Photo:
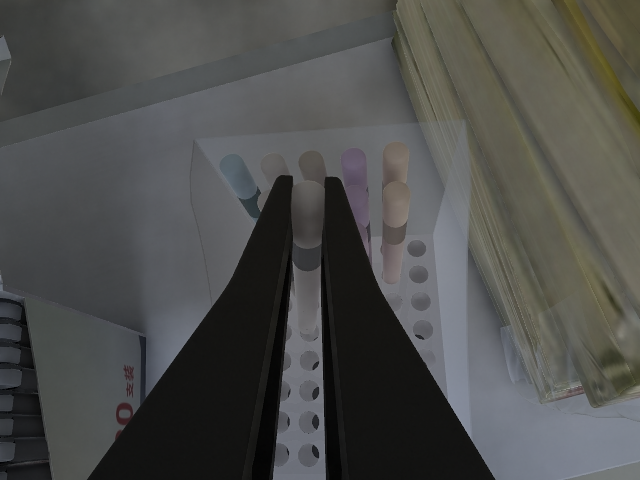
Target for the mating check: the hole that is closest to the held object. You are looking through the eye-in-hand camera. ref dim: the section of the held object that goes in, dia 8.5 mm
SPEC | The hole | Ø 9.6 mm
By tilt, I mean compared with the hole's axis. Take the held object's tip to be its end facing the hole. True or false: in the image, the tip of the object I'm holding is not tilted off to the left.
False
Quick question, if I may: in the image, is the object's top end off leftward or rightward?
It is off 9° rightward.
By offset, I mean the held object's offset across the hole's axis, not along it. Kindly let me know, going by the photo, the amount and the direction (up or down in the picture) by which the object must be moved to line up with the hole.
Down, 2 mm
